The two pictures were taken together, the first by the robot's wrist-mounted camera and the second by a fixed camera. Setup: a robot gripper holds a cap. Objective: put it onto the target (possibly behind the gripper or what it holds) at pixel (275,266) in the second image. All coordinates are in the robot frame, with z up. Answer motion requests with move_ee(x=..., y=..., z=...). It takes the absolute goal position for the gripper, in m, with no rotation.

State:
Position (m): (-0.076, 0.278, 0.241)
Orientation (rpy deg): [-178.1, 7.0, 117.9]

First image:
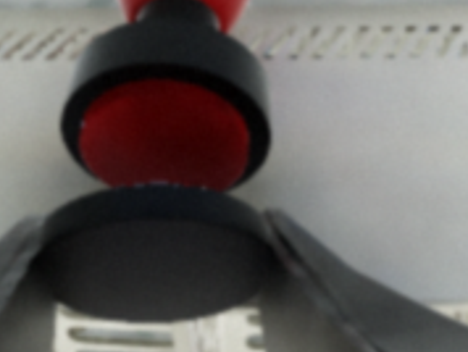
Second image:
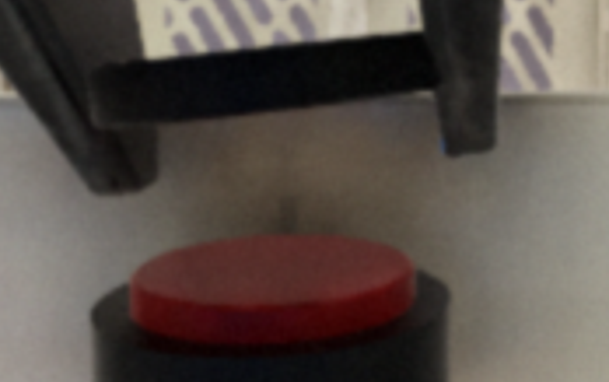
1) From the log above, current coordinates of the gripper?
(-0.076, 0.278, 0.241)
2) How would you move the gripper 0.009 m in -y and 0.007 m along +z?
move_ee(x=-0.076, y=0.269, z=0.248)
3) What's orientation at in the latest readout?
[-178.1, 7.0, 117.9]
